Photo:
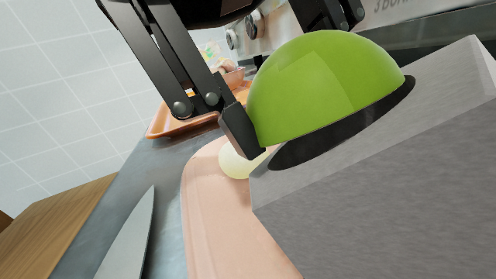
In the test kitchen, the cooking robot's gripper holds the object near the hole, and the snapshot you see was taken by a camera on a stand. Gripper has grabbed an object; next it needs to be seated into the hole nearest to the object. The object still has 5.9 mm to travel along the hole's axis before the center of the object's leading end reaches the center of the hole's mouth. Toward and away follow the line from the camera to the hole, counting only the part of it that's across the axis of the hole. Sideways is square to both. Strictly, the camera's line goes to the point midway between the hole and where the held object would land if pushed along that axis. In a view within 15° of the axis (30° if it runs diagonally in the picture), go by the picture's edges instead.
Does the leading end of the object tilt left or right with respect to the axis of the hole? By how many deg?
left, 11°
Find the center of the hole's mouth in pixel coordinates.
(323, 127)
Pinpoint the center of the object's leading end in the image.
(312, 116)
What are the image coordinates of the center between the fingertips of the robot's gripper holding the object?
(301, 114)
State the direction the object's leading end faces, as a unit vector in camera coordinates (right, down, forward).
[0.47, 0.88, 0.08]
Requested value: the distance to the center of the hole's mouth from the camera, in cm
7.1 cm
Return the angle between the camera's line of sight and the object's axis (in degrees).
82°
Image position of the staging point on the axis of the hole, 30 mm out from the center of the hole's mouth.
(277, 68)
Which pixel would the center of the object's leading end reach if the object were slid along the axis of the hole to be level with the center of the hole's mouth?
(321, 128)
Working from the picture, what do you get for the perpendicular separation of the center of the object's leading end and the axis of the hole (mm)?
0.7 mm
